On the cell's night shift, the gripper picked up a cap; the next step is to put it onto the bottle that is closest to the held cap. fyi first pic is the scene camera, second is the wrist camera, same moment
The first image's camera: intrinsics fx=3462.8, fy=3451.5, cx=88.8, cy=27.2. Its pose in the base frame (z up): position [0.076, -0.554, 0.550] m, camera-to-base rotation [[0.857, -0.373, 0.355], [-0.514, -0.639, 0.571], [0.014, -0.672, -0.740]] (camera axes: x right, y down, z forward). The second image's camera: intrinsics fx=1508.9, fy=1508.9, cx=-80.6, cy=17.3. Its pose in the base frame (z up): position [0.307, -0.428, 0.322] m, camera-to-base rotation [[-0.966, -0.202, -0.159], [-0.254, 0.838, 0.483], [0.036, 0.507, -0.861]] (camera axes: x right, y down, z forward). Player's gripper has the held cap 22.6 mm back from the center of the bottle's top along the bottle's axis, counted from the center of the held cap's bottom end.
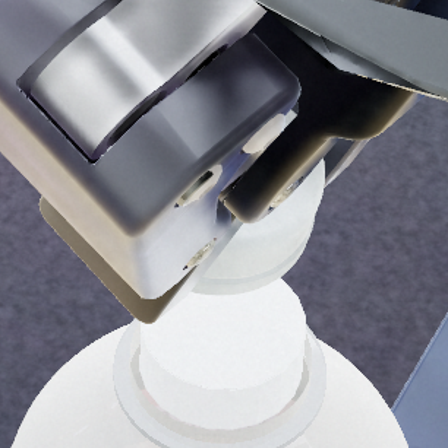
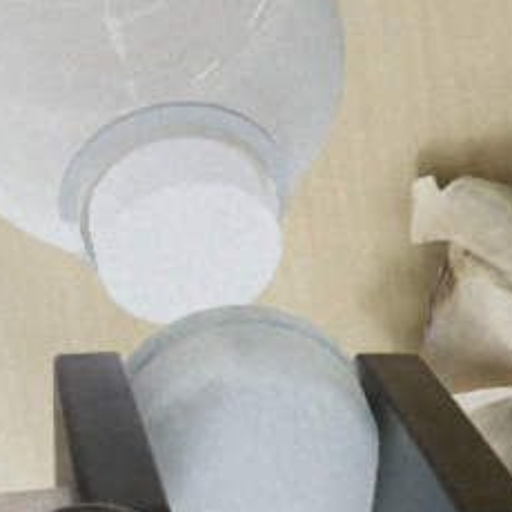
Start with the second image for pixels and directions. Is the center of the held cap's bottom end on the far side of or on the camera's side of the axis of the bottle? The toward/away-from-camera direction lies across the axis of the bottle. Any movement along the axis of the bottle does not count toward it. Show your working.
The second image: leading end at (235, 416), bottle at (190, 256)
The first image: leading end at (204, 204), bottle at (223, 322)
Let g be the gap along the axis, d the offset away from the second image's camera, and s the offset to the right in the second image
s ≈ -0.2 mm
In the second image it looks 17.8 mm out along the axis: 0.66 g + 0.75 d = 17.8
In the first image it looks -3.5 mm across the axis (right is positive): -0.93 d - 0.37 s = -3.5
Solving: g = 22.6 mm, d = 3.8 mm
=> Far side
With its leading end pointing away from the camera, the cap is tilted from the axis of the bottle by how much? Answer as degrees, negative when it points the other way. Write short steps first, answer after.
If it were straight, the cap would be seen about 47° from end-on
It's seen about 35° from end-on
Its tail end leans 47 - 35 = 12° towards the camera, so its leading end points away from the camera
=> +12
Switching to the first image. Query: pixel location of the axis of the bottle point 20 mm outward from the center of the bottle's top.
(229, 228)
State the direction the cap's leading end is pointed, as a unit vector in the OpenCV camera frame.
[-0.19, 0.59, 0.79]
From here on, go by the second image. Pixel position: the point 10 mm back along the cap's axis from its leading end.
(252, 473)
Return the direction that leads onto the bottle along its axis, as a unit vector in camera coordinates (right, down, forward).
[-0.04, -0.51, 0.86]
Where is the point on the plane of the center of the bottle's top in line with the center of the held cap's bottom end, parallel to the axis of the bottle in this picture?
(195, 280)
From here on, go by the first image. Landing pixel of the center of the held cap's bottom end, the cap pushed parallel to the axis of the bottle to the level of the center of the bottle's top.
(198, 310)
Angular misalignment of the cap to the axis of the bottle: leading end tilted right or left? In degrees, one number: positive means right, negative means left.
-11
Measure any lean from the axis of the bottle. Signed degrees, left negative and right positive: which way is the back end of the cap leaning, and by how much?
+11°
